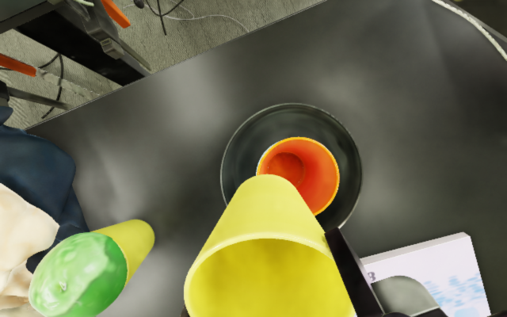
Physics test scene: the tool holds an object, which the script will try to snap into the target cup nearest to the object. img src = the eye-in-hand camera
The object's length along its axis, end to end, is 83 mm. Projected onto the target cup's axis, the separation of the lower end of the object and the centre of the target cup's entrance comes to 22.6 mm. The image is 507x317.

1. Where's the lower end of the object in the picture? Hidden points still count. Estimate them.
[266, 203]

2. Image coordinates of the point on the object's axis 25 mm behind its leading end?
[267, 222]

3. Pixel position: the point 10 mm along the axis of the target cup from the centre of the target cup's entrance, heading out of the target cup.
[300, 180]

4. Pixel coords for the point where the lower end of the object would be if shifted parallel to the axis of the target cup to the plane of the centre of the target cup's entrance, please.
[265, 197]

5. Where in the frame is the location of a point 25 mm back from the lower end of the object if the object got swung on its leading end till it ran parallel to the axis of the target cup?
[268, 212]

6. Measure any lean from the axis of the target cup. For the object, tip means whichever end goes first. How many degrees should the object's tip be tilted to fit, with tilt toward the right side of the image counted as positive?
-2°

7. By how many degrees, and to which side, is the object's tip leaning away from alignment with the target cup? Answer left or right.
2 degrees, right

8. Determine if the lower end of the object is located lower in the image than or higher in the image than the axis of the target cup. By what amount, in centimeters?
1.79 cm lower

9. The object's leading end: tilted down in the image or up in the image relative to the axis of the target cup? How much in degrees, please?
18° up

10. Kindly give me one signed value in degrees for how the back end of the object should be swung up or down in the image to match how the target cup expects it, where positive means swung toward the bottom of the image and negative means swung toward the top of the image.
-18°
